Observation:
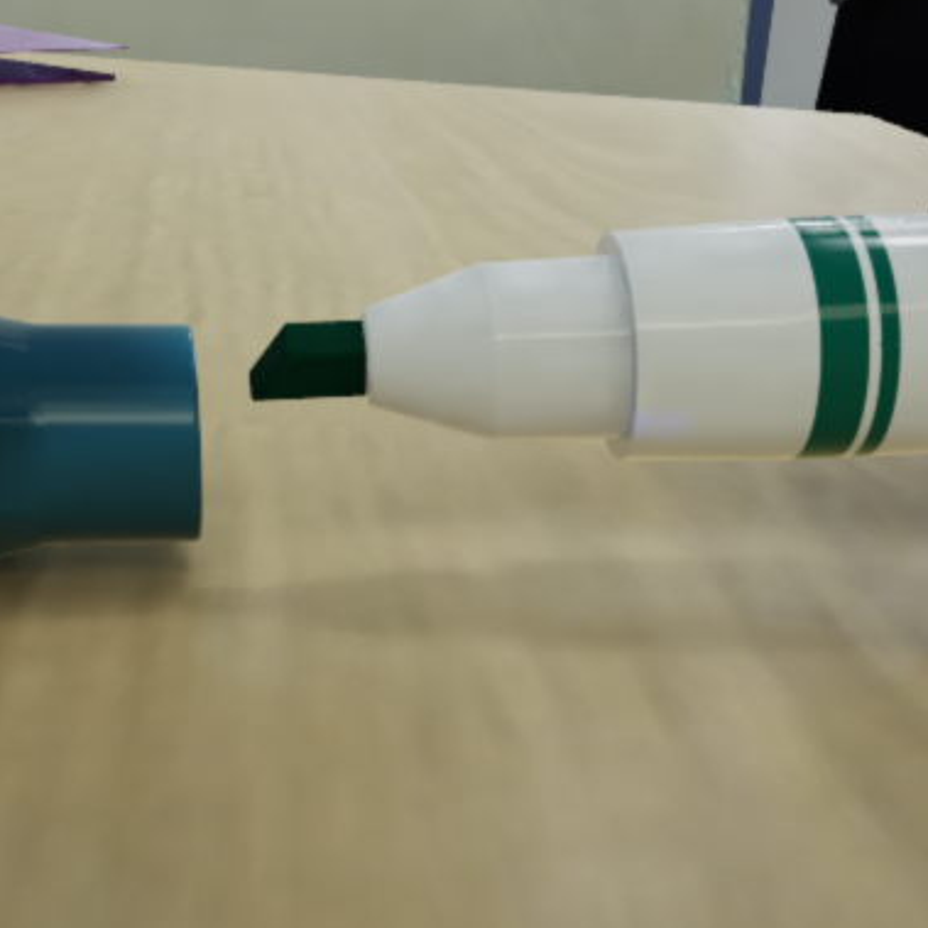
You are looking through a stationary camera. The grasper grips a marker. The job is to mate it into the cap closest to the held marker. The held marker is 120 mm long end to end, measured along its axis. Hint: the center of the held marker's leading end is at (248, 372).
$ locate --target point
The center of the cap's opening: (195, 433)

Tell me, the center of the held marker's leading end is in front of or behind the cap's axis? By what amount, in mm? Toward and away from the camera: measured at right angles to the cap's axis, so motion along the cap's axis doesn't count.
Unclear from this view: probably between 6 mm in front and 10 mm behind. I'd look again from closer, or from another side.
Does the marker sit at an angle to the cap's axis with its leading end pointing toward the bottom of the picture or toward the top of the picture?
Down
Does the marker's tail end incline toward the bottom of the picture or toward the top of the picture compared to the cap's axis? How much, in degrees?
2.5° up
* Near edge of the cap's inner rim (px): (200, 434)
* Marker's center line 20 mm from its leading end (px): (546, 359)
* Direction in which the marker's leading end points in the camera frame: [-0.96, 0.08, -0.26]
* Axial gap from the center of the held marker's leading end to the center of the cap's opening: 3 mm
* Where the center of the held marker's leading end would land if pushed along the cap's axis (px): (195, 372)
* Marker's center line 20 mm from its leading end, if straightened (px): (544, 372)
